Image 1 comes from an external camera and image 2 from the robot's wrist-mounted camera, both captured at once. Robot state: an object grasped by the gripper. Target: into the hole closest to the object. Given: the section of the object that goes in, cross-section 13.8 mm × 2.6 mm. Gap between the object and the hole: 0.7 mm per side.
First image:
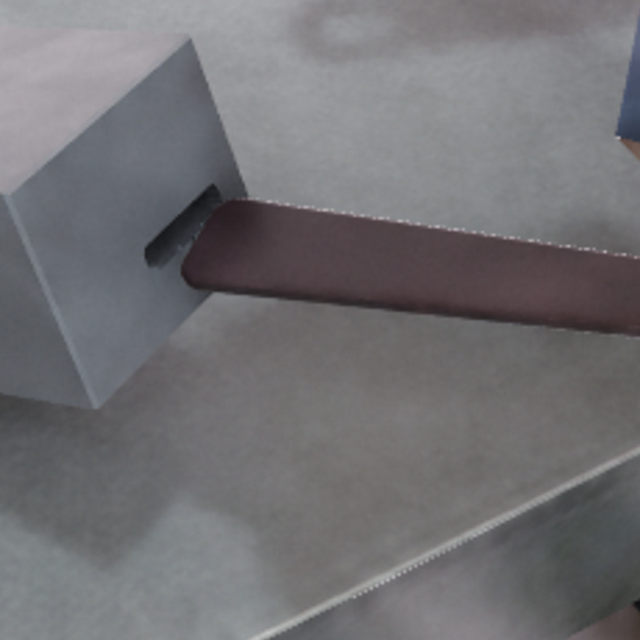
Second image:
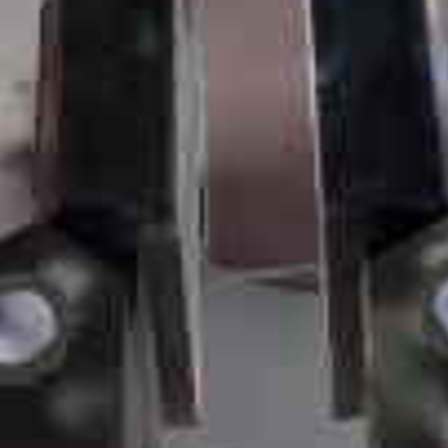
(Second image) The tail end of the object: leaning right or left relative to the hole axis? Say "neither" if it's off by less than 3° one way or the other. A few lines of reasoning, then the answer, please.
Leading end at (280, 257)
50 mm back along its center line: (258, 49)
If it were straight, that would be at (309, 109)
The difference has a component of 51.3 px left
At about 12.72 px/mm, that's 51.3 / 12.72 = 4.0 mm
Its tail end leans asin(4.0 / 50) = 5° that way, so its leading end points right
Final answer: left
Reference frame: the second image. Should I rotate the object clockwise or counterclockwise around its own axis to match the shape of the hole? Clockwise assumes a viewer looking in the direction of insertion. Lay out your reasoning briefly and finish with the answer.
Across its leading end, its midline runs from (214, 263) to (346, 251)
Matched to the hole, that would run from (215, 250) to (346, 265)
So it's rolled about 12° counterclockwise
Final answer: clockwise
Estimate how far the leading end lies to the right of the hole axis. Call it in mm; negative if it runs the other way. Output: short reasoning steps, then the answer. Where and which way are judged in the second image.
Leading end at (280, 257), hole at (259, 265)
Gap along the axis ≈ 3.7 mm
Pushed straight in, it lands at (278, 266)
Its miss has a component of 19.5 px right
Scale that way ≈ 10.2 px/mm
Offset = 19.5 / 10.2 = 1.9 mm
Final answer: +1.9
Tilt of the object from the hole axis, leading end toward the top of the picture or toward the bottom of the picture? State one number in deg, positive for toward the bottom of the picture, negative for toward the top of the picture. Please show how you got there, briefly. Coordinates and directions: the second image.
Leading end at (280, 257)
50 mm back along its center line: (258, 49)
If it were straight, that would be at (309, 109)
The difference has a component of 60.6 px toward the top of the picture
At about 12.42 px/mm, that's 60.6 / 12.42 = 4.9 mm
Its tail end leans asin(4.9 / 50) = 6° that way, so its leading end points toward the bottom of the picture
Final answer: +6
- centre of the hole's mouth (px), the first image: (184, 228)
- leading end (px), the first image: (199, 240)
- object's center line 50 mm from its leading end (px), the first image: (584, 289)
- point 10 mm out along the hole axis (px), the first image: (248, 235)
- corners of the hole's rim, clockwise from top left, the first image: (141, 250), (214, 180), (224, 207), (152, 277)
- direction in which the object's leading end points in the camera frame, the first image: [-0.88, -0.09, 0.47]
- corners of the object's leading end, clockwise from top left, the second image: (213, 250), (345, 238), (347, 265), (215, 276)
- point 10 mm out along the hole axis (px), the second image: (263, 241)
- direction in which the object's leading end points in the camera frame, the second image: [0.01, 0.51, 0.86]
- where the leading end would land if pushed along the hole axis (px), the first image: (175, 238)
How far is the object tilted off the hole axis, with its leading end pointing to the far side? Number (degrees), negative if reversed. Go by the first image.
-7
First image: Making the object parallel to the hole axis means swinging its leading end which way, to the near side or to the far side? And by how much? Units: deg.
far side, 7°
